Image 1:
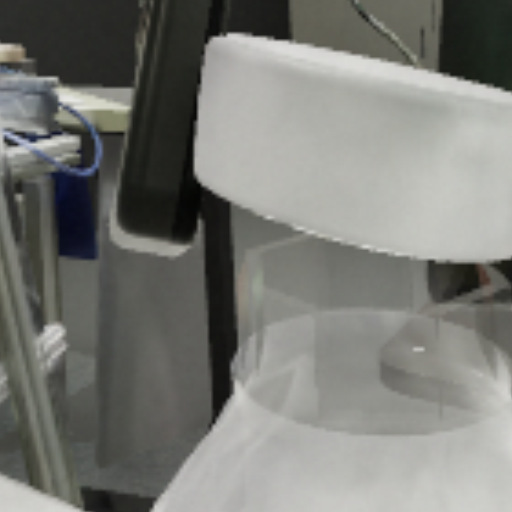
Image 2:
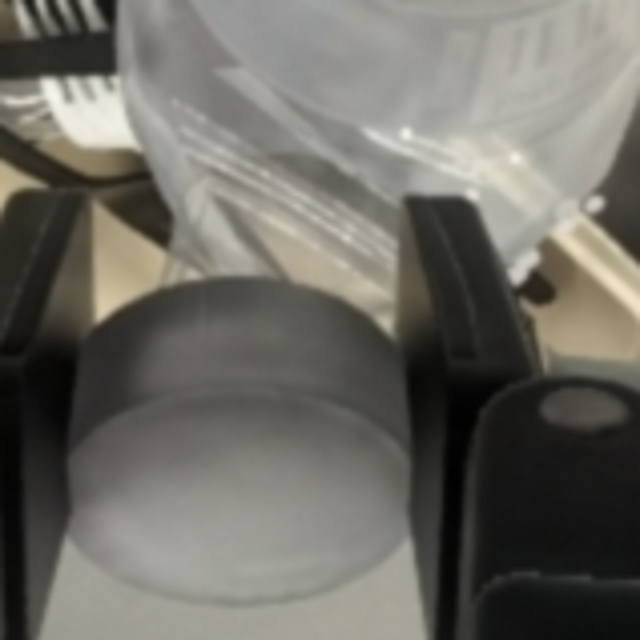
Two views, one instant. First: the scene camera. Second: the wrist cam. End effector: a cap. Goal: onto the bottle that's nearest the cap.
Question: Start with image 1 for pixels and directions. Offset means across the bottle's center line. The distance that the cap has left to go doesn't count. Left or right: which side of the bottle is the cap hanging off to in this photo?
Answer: left

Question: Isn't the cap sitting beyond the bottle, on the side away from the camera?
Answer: No

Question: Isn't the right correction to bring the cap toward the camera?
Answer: No

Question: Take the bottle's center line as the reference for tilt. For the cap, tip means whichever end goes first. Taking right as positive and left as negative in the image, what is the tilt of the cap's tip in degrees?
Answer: -15°
